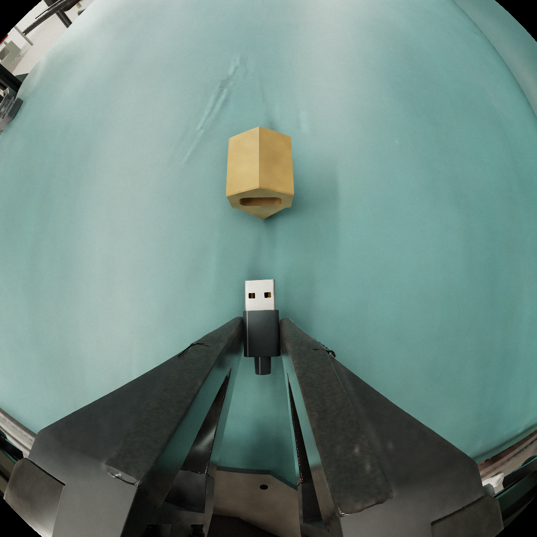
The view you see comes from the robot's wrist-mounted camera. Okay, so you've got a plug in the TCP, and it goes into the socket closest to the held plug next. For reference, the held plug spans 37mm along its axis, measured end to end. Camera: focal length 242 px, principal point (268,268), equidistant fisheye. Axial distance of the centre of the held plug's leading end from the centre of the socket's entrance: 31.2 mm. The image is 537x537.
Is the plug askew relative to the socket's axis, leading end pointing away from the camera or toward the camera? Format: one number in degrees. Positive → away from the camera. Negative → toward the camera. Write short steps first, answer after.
If it were straight, the plug would be seen about 89° from end-on
It's seen about 79° from end-on
Its rear end leans 89 - 79 = 10° toward the camera, so its leading end points away from the camera
So: 10
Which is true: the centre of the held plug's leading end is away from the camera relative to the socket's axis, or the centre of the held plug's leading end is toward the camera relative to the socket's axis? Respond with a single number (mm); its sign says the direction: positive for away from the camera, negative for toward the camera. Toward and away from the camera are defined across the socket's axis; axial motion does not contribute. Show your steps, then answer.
Leading end at (260,281), socket at (260,201)
Gap along the axis ≈ 31.2 mm
Pushed straight in, it lands at (259,206)
Its miss has a component of 4.6 px away from the camera
Scale that way ≈ 0.8 px/mm
Offset = 4.6 / 0.8 = 5.7 mm
So: 5.7
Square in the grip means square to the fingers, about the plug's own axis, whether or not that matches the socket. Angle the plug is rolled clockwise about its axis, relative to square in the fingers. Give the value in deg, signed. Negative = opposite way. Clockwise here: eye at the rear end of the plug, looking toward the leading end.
-4
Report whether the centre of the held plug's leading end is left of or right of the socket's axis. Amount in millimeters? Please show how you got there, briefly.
Leading end at (260,281), socket at (260,201)
Gap along the axis ≈ 31.2 mm
Pushed straight in, it lands at (259,206)
Its miss has a component of 1.0 px left
Scale that way ≈ 2.45 px/mm
Offset = 1.0 / 2.45 = 0.4 mm
So: left, 0.4 mm
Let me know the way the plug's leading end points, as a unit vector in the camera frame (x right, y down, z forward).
[-0.04, -0.97, 0.24]
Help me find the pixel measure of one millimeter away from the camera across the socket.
0.8
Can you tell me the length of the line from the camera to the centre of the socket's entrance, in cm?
9.7 cm
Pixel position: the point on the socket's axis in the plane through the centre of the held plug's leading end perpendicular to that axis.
(261,280)
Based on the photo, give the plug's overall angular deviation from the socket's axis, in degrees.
10°
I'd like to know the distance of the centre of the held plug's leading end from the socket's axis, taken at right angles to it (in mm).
5.8 mm
